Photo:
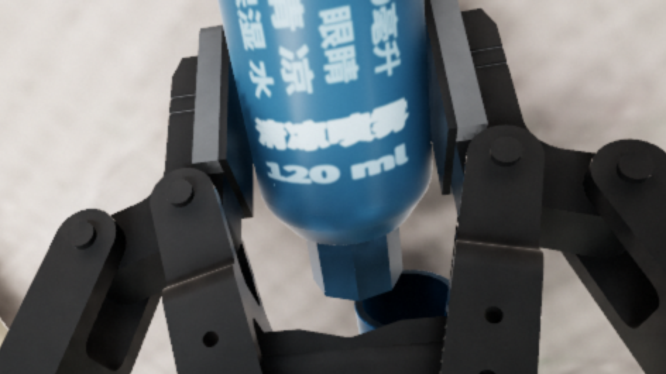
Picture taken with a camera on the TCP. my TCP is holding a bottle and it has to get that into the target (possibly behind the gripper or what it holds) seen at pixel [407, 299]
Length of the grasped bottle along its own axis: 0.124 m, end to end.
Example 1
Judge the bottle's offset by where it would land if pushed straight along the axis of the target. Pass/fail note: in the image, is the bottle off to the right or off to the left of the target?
Off to the left

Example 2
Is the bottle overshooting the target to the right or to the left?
left

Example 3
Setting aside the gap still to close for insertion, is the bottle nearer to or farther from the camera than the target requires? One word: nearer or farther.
nearer

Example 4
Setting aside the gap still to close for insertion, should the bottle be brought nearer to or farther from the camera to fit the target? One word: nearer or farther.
farther

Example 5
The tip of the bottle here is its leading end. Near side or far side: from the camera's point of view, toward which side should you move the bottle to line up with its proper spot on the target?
Far side
